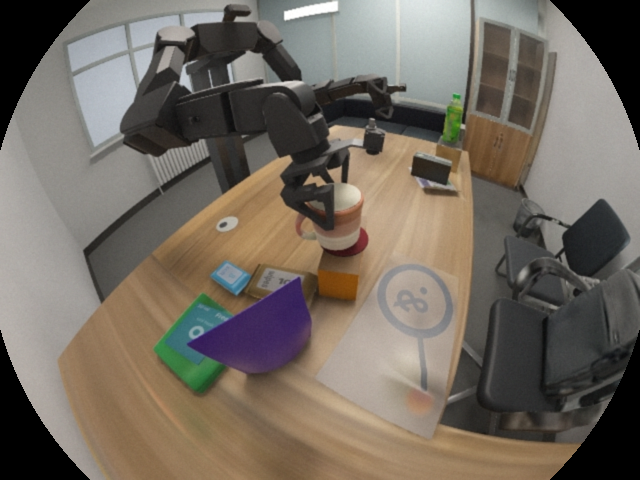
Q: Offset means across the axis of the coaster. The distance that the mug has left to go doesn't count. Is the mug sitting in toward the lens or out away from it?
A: in
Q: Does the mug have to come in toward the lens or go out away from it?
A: out
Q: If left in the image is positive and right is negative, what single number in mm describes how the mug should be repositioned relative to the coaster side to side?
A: -10 mm
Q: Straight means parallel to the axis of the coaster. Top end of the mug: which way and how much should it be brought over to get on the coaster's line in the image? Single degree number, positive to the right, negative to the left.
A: 2.9°
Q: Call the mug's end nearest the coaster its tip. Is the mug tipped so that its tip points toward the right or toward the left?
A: Its tip points toward the right.
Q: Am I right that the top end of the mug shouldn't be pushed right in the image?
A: No
